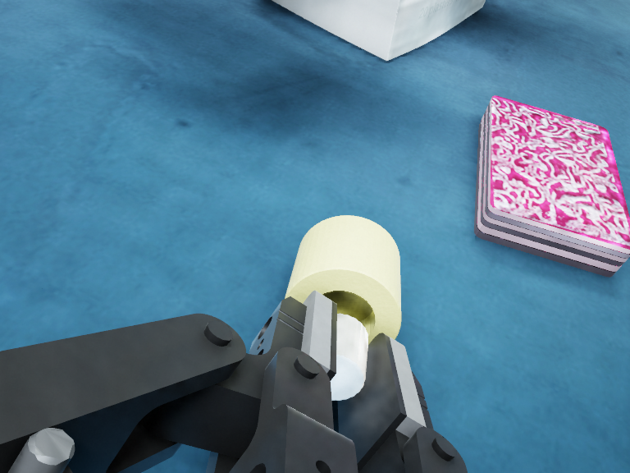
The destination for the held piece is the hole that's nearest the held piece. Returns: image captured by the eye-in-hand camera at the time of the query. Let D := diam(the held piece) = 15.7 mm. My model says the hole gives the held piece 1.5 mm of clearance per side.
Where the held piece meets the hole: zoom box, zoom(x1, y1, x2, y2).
zoom(270, 250, 420, 400)
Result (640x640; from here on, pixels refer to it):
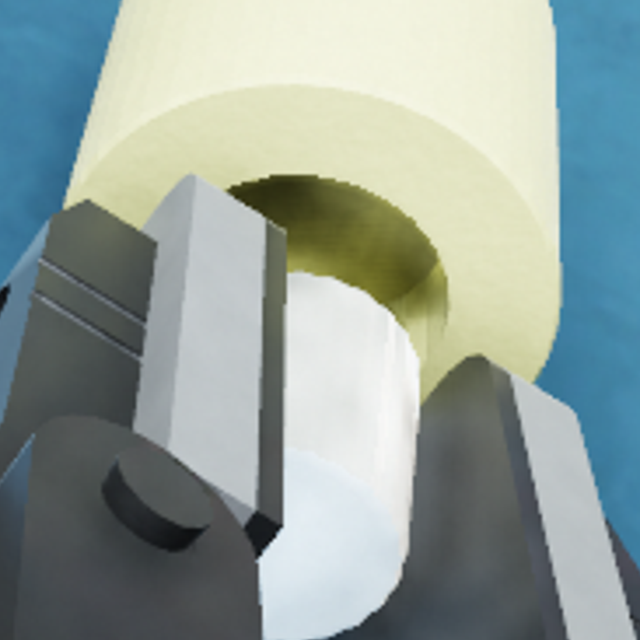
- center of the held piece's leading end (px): [295, 369]
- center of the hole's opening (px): [303, 295]
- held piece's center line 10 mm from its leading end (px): [280, 474]
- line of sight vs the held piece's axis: 39.1°
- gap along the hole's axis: 0.0042 m
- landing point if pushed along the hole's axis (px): [301, 328]
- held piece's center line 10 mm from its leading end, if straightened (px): [282, 475]
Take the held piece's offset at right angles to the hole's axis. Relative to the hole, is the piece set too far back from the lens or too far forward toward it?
Too far back from the lens, 2.7 mm.
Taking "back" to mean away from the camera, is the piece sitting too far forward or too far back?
too far back
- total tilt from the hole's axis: 0.8°
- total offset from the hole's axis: 0.0027 m
